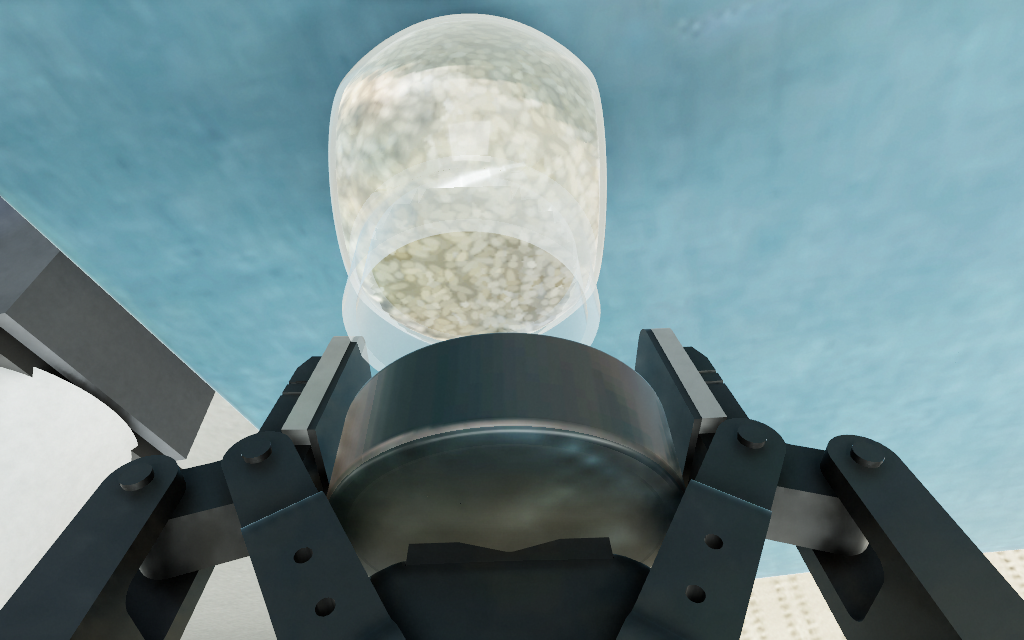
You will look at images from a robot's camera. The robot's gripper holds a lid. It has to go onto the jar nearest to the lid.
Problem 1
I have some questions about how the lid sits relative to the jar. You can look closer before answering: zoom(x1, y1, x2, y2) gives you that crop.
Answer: zoom(210, 0, 790, 580)
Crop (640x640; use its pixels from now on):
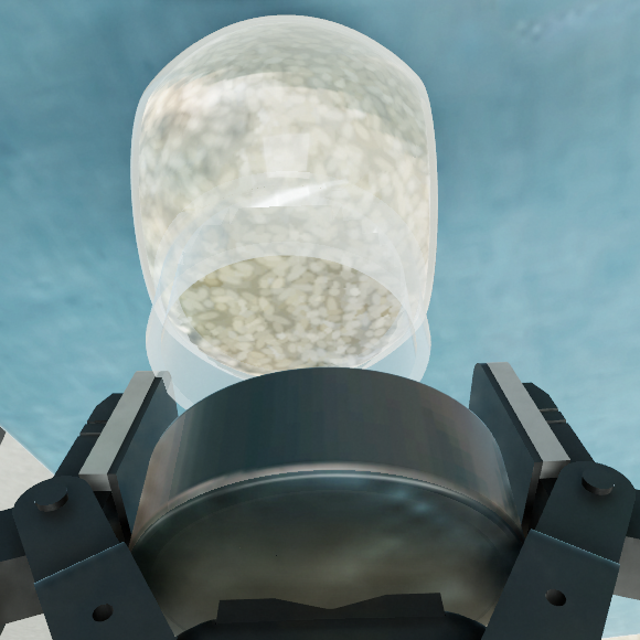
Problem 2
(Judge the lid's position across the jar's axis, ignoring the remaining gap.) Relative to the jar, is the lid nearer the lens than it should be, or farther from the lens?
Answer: Farther
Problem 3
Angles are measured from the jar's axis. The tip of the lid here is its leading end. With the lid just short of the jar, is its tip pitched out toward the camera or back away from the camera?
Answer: Back away from the camera
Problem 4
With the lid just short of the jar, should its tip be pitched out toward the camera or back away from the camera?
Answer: Out toward the camera
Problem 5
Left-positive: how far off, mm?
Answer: -7.3 mm
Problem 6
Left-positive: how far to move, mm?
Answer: 7.3 mm
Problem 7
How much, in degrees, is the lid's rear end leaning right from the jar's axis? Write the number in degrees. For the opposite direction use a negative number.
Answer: -1
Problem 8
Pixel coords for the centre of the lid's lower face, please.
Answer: (326, 492)
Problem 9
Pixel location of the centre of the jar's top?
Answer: (290, 358)
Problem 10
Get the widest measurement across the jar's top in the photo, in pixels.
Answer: 285
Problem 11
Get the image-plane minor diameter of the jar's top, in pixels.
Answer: 200
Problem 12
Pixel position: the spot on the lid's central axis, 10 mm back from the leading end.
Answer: (327, 540)
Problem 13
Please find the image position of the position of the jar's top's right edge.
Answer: (430, 358)
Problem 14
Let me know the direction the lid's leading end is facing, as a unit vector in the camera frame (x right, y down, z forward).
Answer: [-0.02, -0.66, 0.75]
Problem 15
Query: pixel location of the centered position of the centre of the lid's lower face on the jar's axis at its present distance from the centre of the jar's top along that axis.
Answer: (287, 475)
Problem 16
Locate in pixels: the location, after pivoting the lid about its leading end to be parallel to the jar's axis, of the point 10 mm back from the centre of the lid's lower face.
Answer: (328, 542)
